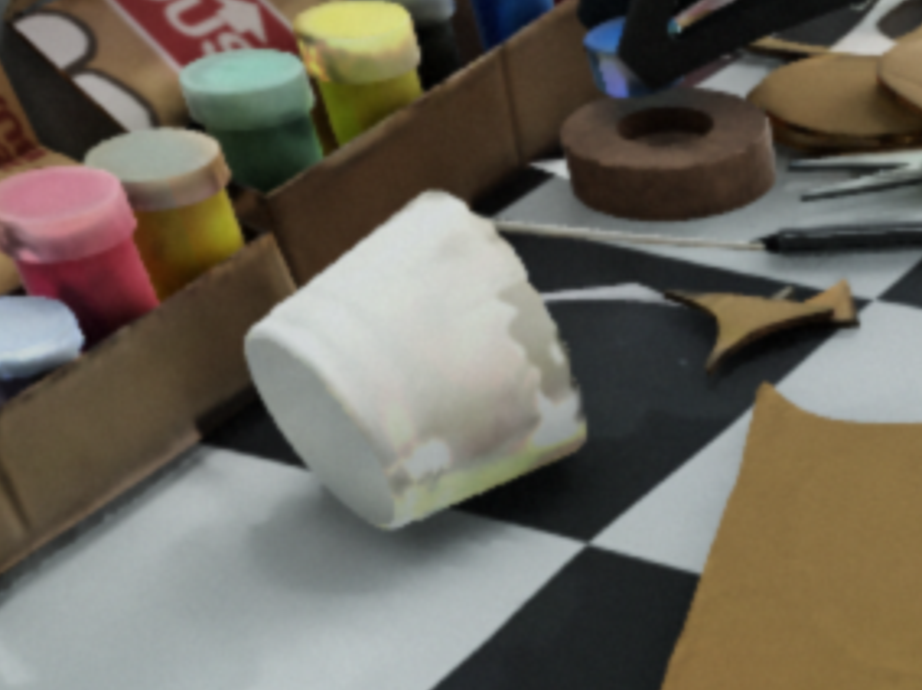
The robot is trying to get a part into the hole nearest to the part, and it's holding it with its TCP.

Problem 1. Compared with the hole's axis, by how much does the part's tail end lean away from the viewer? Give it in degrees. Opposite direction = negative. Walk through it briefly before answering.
If it were straight, the part would be seen about 71° from end-on
It's seen about 70° from end-on
Its tail end leans 71 - 70 = 1° toward the viewer, so its leading end points away from the viewer
Final answer: -1
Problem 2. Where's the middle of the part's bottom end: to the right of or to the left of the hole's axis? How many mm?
3.7 mm left
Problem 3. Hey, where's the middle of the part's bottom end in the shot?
(643, 76)
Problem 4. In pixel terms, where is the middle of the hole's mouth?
(665, 125)
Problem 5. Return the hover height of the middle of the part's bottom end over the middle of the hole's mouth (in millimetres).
8.1
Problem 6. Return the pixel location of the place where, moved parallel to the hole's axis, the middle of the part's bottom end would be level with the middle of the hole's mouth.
(648, 105)
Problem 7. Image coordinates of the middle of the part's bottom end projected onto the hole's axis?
(659, 96)
